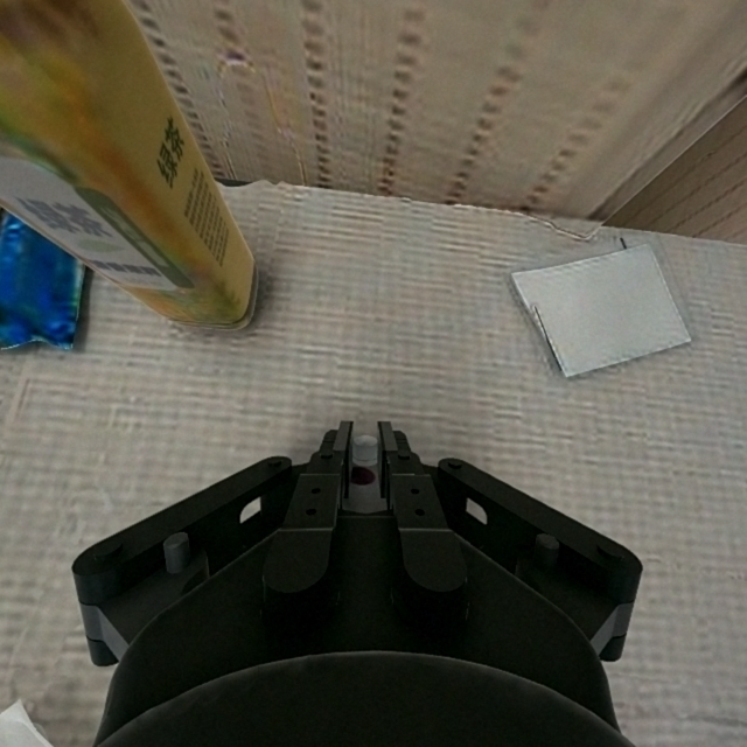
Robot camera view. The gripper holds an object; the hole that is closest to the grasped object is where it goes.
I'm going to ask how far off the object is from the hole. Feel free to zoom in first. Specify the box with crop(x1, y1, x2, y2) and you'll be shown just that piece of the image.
crop(300, 420, 420, 540)
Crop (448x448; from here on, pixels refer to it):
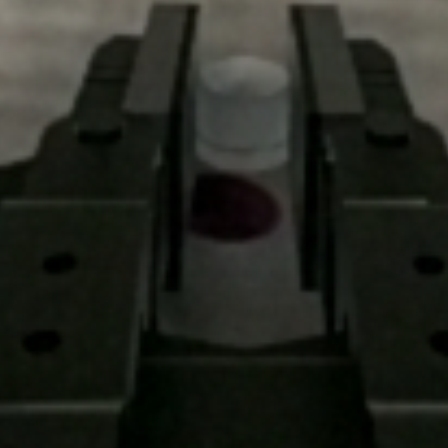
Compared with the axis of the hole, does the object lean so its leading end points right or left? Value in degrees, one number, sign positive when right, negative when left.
+7
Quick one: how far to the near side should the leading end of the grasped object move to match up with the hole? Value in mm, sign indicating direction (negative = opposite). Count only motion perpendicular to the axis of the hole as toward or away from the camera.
+0.7
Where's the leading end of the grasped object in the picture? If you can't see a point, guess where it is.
(243, 145)
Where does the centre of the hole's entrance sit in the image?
(222, 205)
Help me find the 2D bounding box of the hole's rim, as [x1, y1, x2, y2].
[169, 175, 274, 239]
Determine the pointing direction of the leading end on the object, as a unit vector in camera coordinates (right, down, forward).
[-0.03, 0.97, 0.25]
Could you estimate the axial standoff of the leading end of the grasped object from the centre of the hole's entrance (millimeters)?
9.7 mm
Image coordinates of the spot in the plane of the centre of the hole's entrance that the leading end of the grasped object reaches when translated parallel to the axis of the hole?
(234, 204)
